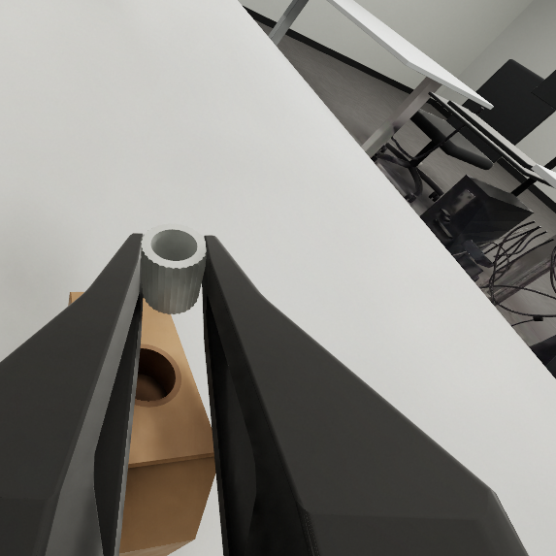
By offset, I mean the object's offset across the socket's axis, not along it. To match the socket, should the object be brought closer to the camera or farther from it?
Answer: Closer
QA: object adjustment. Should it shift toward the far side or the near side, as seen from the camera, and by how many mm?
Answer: Near side, 3.5 mm
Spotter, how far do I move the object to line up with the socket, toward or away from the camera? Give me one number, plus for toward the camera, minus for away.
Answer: +3.5 mm
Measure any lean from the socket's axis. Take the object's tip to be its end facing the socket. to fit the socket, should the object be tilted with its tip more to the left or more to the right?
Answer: left
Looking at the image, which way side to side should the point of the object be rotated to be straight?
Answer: Left
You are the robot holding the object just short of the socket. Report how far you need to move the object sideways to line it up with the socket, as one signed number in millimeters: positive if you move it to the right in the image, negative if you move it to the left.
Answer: -2.1 mm
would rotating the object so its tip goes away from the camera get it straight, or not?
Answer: no
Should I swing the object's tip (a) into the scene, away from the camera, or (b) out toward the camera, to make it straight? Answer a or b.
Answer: b
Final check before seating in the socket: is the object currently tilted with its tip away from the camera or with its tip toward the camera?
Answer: It is tilted with its tip 9° away from the camera.
